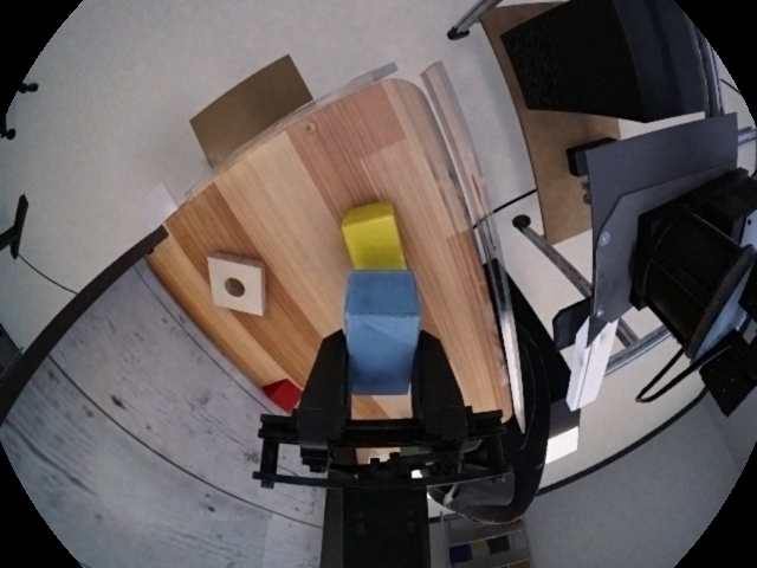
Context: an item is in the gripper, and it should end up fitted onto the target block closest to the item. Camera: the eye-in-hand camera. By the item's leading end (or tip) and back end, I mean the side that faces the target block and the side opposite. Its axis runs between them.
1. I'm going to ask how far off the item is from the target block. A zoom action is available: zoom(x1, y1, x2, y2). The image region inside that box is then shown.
zoom(260, 150, 530, 420)
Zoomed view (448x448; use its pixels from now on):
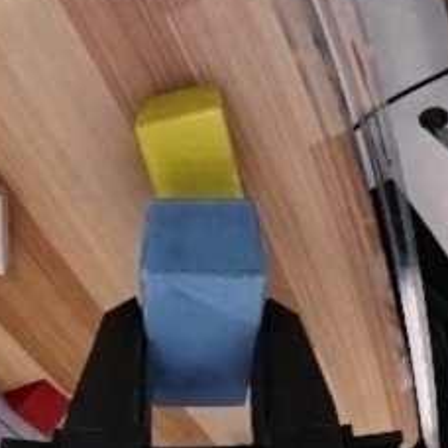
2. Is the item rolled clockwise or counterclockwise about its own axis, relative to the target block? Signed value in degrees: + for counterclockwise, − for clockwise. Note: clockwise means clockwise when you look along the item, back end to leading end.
-14
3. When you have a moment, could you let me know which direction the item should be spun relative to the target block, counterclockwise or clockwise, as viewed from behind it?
Counterclockwise
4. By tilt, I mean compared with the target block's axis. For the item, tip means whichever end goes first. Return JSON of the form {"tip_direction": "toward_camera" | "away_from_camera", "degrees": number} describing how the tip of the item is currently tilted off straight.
{"tip_direction": "toward_camera", "degrees": 5}
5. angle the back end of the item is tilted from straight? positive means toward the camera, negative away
-5°
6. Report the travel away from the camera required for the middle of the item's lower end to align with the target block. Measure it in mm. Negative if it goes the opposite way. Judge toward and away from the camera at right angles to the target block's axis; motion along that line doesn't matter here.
-12.5
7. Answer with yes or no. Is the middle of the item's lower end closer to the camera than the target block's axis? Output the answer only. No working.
No
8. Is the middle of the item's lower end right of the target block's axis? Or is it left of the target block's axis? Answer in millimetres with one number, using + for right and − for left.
-0.5
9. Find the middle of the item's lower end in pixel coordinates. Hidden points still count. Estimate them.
(199, 276)
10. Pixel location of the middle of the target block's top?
(199, 197)
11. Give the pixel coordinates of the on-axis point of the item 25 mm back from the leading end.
(201, 341)
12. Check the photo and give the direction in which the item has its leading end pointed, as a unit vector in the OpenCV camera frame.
[-0.01, -0.62, 0.78]
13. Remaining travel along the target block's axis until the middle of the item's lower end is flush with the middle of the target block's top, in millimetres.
27.0 mm
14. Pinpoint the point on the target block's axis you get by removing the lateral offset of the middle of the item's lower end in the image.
(200, 243)
